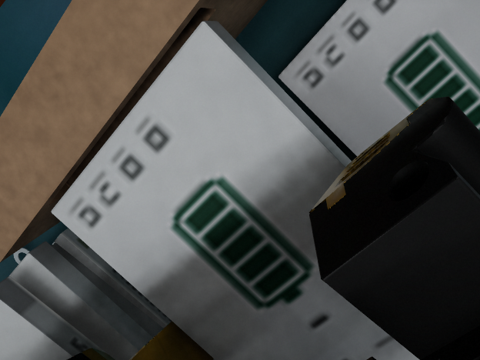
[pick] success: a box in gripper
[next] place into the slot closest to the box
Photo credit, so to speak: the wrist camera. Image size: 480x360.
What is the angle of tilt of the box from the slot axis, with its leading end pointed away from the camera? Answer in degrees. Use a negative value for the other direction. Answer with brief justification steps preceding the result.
If it were straight, the box would be seen about 79° from end-on
It's seen about 79° from end-on
Its tail end leans 79 - 79 = 0°
Final answer: 0

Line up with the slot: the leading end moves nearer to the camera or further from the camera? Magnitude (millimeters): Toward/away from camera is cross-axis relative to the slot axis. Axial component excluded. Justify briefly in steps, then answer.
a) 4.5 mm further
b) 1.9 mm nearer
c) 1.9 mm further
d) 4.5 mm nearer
Leading end at [126, 123], slot at [126, 114]
Gap along the axis ≈ 2.7 mm
Pushed straight in, it lands at [119, 116]
Its miss has a component of 3.3 px nearer to the camera
Scale that way ≈ 0.74 px/mm
Offset = 3.3 / 0.74 = 4.5 mm
Final answer: a

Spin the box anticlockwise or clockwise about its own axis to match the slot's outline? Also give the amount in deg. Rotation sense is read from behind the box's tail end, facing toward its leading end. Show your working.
Across its leading end, its midline runs from [60, 204] to [210, 19]
Matched to the slot, that would run from [61, 204] to [209, 19]
So it's rolled about 0°
Final answer: 0 degrees
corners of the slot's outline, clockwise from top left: [200, 7], [216, 9], [74, 189], [48, 205]
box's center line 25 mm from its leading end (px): [187, 181]
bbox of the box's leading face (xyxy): [49, 18, 216, 212]
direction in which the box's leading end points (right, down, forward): [-0.71, -0.69, -0.14]
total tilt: 0 degrees
